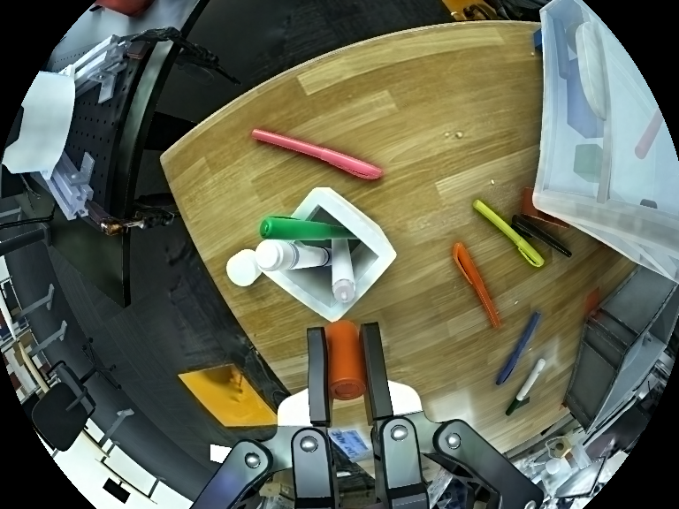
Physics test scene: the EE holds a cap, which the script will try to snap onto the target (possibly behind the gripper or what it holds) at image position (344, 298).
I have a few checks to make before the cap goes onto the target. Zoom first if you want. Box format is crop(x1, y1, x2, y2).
crop(270, 260, 410, 400)
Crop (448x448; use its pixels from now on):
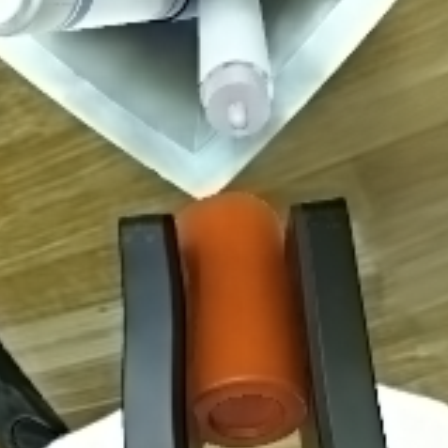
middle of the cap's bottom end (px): x=227, y=233
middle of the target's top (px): x=238, y=124
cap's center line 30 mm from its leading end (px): x=244, y=398
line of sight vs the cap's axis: 42 degrees
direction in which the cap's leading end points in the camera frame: [-0.06, -0.39, 0.92]
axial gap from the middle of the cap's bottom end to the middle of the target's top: 31.1 mm
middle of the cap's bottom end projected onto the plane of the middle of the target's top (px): x=233, y=135
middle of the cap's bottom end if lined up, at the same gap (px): x=234, y=221
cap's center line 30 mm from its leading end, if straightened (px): x=217, y=379
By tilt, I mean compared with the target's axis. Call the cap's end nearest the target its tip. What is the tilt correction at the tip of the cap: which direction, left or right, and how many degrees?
Right, 6°
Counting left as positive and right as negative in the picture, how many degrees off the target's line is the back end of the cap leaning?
-6°
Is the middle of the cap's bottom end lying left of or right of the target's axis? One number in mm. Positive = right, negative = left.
-0.9
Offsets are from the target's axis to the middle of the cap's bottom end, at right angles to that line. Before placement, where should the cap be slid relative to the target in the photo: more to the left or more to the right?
It should be slid more to the right.
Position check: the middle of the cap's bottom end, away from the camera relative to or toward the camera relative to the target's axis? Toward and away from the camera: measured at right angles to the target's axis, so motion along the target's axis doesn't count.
away
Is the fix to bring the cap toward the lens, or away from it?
Toward the lens, 2.3 mm.
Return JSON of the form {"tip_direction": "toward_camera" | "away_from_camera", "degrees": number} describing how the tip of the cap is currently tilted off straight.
{"tip_direction": "toward_camera", "degrees": 7}
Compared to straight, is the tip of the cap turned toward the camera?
Yes
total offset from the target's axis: 2.4 mm
